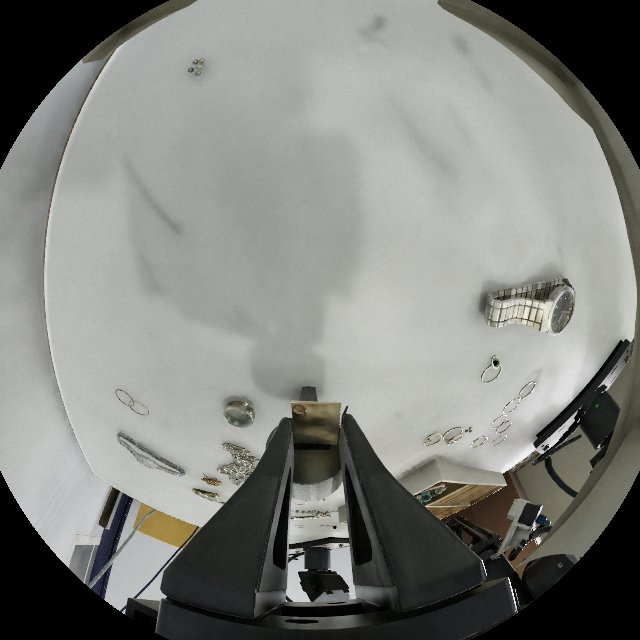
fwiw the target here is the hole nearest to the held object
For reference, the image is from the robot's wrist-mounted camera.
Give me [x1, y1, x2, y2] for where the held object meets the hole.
[250, 370, 360, 480]
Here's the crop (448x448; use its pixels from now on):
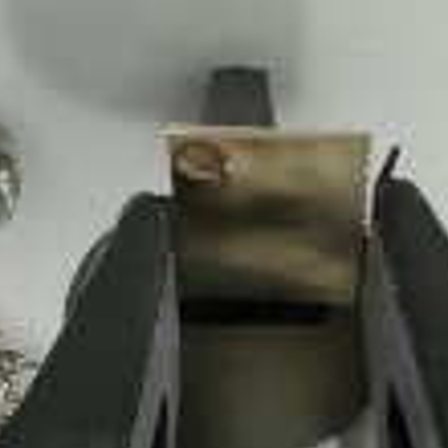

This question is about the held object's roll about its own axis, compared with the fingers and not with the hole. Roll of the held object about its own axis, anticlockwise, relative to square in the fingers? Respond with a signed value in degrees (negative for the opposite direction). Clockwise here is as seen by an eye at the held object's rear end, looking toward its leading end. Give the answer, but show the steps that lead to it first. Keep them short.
Across its leading end, its midline runs from (187, 293) to (353, 299)
Square in the fingers, that would run from (187, 299) to (353, 294)
So it's rolled about 5° clockwise
So: -5

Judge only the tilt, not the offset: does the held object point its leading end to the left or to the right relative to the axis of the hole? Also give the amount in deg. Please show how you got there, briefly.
Leading end at (270, 297)
20 mm back along its center line: (259, 194)
If it were straight, that would be at (270, 192)
The difference has a component of 11.1 px to the left
At about 10.28 px/mm, that's 11.1 / 10.28 = 1.1 mm
Its rear end leans asin(1.1 / 20) = 3° that way, so its leading end points to the right
So: 3 degrees right

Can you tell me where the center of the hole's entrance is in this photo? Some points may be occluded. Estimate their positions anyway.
(234, 311)

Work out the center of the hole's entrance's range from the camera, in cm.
11.7 cm

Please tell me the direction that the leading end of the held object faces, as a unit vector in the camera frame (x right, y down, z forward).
[0.04, 0.86, 0.50]

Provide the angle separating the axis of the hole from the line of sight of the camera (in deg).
31

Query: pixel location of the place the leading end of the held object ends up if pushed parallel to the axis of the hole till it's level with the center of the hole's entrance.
(269, 305)

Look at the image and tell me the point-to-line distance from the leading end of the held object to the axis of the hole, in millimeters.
4.1
